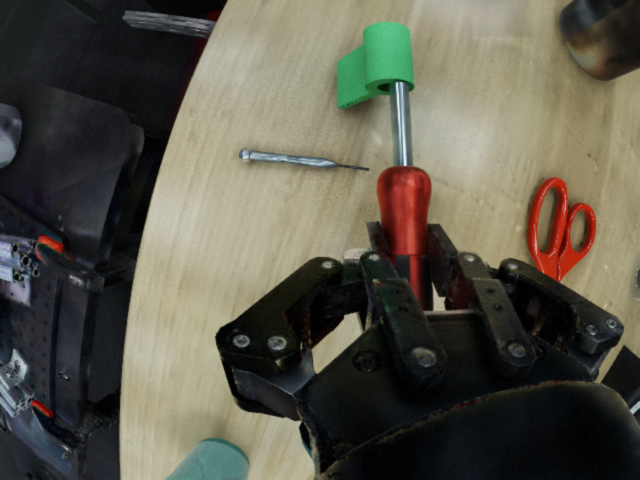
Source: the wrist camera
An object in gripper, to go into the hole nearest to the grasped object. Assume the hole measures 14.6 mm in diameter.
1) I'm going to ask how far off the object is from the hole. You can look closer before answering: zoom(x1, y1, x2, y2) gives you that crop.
zoom(350, 30, 450, 130)
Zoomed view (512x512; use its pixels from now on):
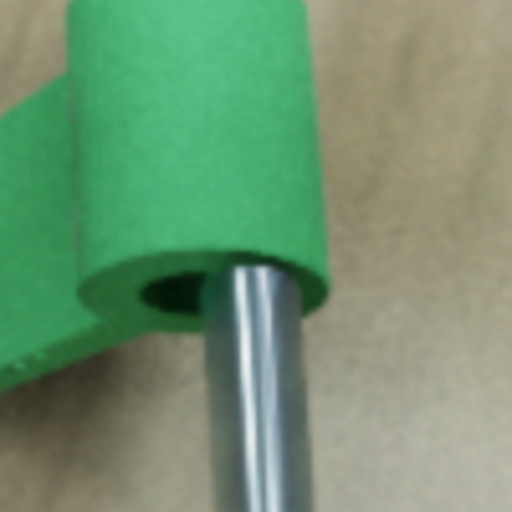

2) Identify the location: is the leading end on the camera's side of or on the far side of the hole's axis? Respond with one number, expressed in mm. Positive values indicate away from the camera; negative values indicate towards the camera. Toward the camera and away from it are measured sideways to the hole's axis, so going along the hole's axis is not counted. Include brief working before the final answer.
Leading end at [249, 286], hole at [203, 294]
Gap along the axis ≈ 1.6 mm
Pushed straight in, it lands at [248, 273]
Its miss has a component of 20.6 px towards the camera
Scale that way ≈ 3.13 px/mm
Offset = 20.6 / 3.13 = 6.6 mm
So: -6.6

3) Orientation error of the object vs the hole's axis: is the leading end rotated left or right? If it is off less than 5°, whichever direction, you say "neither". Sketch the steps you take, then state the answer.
Leading end at [249, 286]
20 mm back along its center line: [261, 452]
If it were straight, that would be at [257, 459]
The difference has a component of 3.9 px right
At about 9.4 px/mm, that's 3.9 / 9.4 = 0.4 mm
Its rear end leans asin(0.4 / 20) = 1° that way, so its leading end points left
So: neither
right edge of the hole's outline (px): [268, 293]
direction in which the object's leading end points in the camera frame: [0.00, -1.00, 0.02]
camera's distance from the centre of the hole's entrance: 19.7 cm
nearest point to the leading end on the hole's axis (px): [204, 307]
